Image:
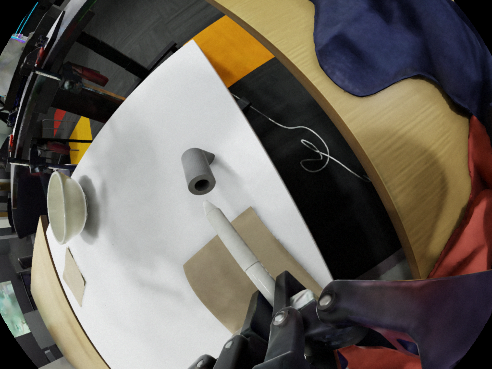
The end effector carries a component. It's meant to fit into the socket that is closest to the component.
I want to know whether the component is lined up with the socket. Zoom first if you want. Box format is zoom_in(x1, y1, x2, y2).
zoom_in(140, 130, 260, 250)
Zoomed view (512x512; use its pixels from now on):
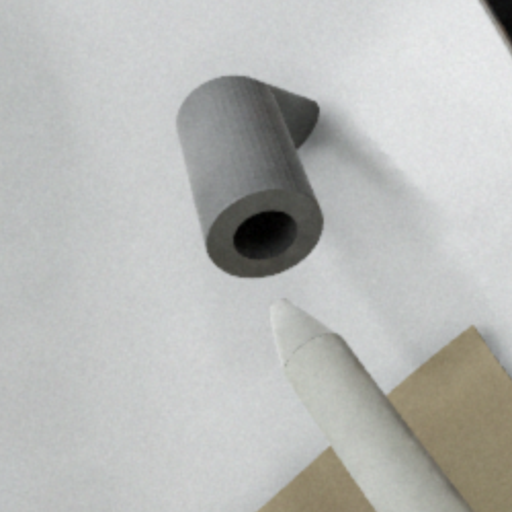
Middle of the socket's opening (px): (265, 235)
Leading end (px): (278, 305)
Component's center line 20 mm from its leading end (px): (346, 403)
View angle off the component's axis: 58 degrees
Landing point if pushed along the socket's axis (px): (245, 206)

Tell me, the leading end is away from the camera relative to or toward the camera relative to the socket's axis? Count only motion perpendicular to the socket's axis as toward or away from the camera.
Toward

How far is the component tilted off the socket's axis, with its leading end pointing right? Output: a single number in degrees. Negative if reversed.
-13

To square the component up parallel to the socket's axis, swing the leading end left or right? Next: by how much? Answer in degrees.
Right, 13 degrees

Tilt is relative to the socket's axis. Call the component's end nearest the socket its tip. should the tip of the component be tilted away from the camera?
yes

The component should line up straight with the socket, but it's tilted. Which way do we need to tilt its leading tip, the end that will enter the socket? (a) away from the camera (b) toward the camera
a
